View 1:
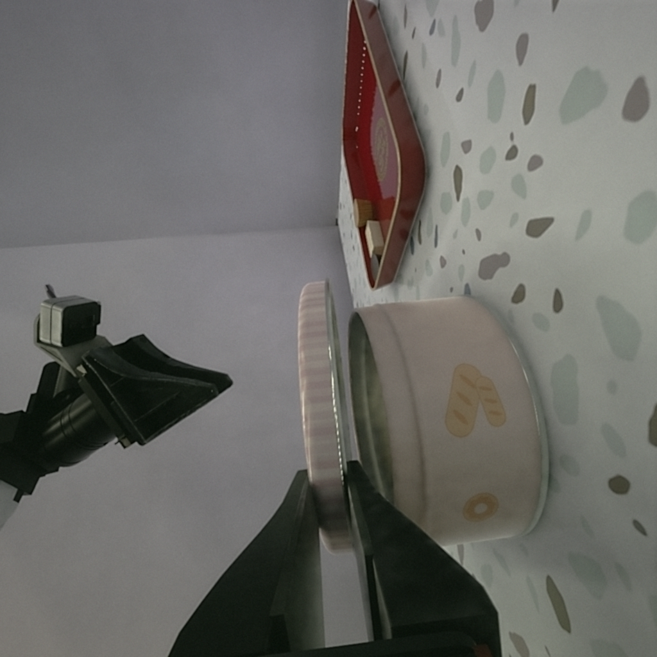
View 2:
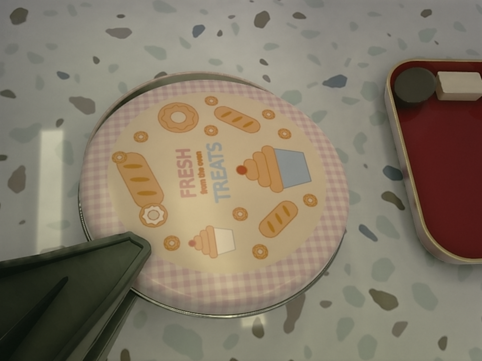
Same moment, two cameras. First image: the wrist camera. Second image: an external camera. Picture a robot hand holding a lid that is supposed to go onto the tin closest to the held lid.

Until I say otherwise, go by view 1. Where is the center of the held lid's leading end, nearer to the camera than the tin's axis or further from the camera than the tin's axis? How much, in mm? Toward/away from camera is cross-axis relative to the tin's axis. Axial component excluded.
Nearer, 21 mm
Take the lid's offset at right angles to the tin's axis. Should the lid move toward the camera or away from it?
away
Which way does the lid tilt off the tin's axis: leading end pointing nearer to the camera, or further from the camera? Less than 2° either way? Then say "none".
Nearer
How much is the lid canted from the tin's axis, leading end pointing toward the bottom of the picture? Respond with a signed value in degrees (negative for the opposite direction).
+1.0
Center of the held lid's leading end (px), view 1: (344, 406)
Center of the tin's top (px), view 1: (364, 421)
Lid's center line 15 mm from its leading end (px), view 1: (317, 409)
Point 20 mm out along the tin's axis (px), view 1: (330, 425)
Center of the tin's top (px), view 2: (204, 164)
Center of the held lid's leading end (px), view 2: (216, 189)
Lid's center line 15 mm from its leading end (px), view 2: (219, 173)
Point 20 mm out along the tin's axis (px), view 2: (206, 145)
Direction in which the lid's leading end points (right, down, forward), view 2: [-0.14, 0.56, 0.82]
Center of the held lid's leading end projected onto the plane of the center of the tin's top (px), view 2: (215, 200)
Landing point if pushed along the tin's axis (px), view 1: (367, 403)
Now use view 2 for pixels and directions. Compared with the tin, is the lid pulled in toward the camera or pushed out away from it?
Pulled in
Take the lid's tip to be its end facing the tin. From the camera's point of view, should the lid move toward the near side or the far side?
Toward the far side.
